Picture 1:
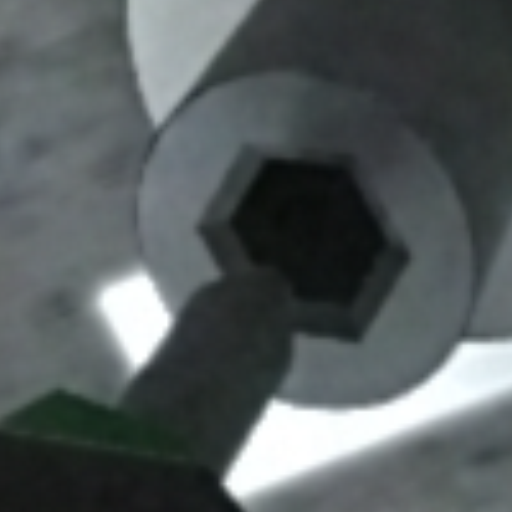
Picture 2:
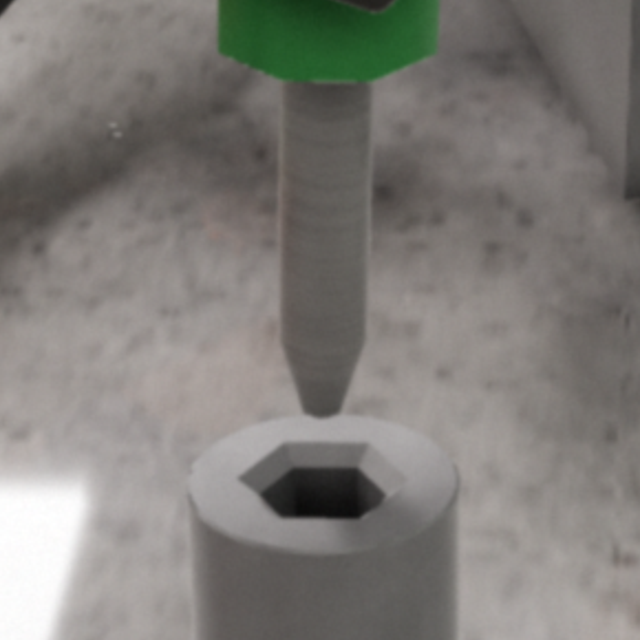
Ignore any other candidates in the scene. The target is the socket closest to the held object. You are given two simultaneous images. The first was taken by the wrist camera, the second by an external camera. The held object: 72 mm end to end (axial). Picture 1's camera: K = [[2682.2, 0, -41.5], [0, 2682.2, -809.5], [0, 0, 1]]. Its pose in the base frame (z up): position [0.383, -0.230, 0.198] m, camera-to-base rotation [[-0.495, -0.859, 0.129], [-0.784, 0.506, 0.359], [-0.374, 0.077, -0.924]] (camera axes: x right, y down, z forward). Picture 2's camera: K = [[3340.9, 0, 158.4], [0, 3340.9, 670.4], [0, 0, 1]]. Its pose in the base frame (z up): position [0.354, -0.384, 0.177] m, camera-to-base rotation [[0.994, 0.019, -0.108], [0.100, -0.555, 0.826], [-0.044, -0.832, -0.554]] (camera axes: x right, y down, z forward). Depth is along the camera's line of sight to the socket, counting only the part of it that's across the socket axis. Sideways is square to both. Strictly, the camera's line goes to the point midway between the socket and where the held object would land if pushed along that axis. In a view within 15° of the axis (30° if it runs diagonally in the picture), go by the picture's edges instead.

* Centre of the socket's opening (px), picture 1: [302, 242]
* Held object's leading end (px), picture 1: [267, 289]
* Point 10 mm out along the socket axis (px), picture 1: [259, 316]
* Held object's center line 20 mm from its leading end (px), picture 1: [167, 445]
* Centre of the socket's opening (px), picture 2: [322, 479]
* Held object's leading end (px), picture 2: [321, 410]
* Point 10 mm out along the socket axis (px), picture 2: [319, 369]
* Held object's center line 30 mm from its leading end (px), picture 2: [327, 62]
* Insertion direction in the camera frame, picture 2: [0.04, 0.83, 0.55]
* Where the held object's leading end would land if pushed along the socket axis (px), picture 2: [322, 475]
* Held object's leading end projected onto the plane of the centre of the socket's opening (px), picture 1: [293, 246]
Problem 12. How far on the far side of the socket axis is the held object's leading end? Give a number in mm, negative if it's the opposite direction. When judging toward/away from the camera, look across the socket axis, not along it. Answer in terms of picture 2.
0.7
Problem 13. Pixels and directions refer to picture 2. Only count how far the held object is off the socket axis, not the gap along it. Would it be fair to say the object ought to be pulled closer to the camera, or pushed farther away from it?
pulled
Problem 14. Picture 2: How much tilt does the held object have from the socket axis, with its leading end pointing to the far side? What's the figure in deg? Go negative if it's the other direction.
1
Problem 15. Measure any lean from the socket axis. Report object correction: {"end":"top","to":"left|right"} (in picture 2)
{"end":"top","to":"left"}
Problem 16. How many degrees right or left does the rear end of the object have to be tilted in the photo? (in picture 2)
2° left.
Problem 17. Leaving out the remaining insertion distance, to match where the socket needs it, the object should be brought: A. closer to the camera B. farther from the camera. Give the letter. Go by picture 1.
A
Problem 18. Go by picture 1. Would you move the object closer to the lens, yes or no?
Yes
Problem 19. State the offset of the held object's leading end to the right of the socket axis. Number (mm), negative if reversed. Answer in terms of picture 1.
-0.4
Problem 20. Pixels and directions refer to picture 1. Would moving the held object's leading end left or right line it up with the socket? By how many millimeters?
Right, 0.4 mm
